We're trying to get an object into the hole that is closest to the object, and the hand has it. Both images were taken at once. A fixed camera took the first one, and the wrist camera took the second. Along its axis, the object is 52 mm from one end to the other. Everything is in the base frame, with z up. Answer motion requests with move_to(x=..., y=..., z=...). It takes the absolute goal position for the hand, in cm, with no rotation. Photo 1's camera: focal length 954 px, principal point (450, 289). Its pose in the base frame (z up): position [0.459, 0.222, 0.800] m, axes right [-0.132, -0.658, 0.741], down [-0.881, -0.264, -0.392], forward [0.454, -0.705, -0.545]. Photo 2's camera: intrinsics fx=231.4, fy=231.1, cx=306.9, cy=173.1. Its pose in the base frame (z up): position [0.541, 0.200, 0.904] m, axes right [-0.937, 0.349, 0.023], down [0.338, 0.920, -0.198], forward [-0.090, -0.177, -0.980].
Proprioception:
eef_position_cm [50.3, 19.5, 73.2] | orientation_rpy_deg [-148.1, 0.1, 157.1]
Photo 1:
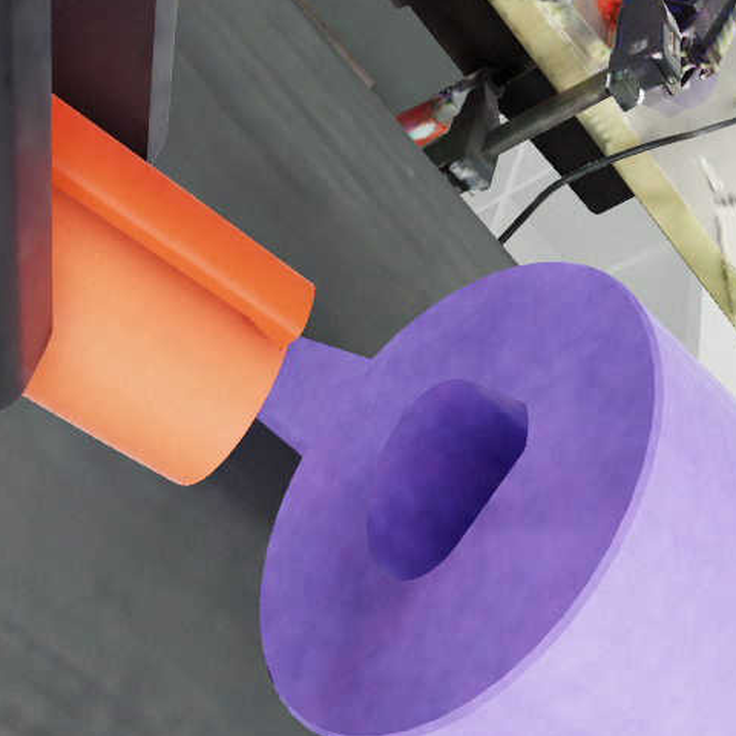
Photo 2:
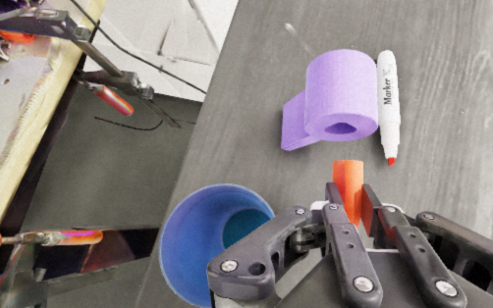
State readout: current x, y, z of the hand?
[50.3, 19.5, 73.2]

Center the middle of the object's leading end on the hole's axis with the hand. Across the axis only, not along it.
move_to(x=50.8, y=19.3, z=73.1)

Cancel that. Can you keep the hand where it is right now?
move_to(x=50.3, y=19.5, z=73.2)
